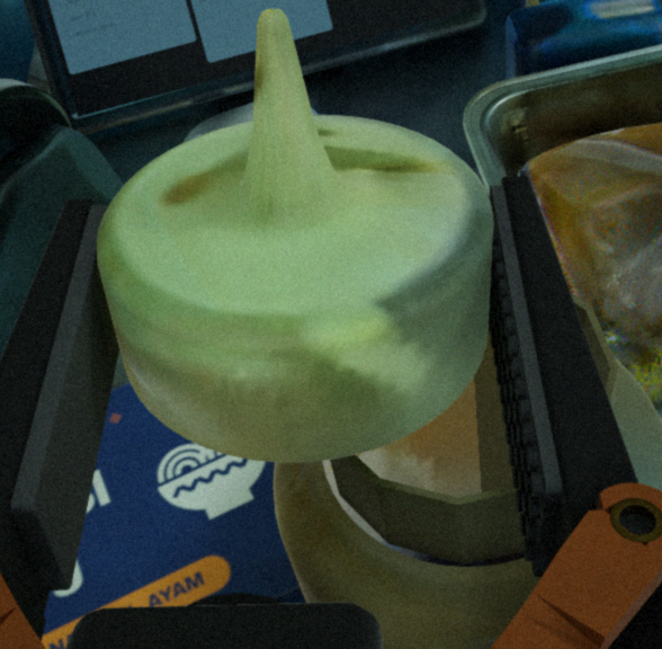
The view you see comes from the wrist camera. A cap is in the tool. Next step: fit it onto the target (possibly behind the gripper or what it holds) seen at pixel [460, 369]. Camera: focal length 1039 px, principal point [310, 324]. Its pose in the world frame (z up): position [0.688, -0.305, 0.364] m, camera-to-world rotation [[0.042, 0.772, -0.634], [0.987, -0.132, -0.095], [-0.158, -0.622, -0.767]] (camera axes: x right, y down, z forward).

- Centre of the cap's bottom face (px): [304, 329]
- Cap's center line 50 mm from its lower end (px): [278, 72]
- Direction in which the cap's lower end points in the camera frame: [0.07, 0.76, 0.65]
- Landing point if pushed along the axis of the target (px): [321, 392]
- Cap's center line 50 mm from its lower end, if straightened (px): [247, 109]
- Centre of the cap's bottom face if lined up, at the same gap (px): [454, 303]
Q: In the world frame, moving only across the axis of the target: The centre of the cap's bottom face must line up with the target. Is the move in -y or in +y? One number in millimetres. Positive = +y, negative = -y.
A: 26.9
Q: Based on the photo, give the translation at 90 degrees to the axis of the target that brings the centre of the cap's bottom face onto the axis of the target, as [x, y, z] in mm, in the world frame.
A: [-1.3, 26.9, 0.0]
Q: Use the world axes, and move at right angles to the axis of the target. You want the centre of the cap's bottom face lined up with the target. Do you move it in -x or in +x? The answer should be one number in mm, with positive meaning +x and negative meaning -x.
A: -1.3
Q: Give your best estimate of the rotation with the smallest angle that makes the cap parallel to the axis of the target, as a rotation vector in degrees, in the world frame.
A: [5, 10, 0]
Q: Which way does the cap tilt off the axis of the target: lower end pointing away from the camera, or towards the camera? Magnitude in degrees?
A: Towards, 10°
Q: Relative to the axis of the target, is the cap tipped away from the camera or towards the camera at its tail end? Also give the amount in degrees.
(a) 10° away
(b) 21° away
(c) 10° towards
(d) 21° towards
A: a
